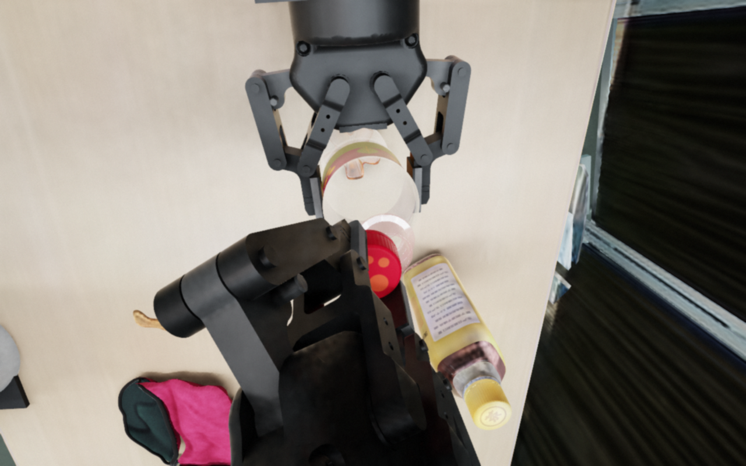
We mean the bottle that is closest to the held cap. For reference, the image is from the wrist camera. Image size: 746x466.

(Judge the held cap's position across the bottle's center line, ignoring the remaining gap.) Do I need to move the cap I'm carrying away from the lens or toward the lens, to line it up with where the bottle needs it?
I need to move it away from the lens.

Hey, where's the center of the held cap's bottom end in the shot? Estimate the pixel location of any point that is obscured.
(367,257)

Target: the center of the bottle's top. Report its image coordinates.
(388,255)

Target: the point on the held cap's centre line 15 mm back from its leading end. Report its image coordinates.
(369,273)

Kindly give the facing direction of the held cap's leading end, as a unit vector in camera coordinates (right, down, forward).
[-0.08, -0.41, 0.91]

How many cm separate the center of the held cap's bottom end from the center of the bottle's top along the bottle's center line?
0.6 cm

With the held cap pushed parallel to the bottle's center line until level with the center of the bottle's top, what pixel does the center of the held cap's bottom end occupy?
(366,251)

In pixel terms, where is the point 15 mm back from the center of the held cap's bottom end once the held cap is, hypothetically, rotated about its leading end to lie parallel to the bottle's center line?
(370,272)
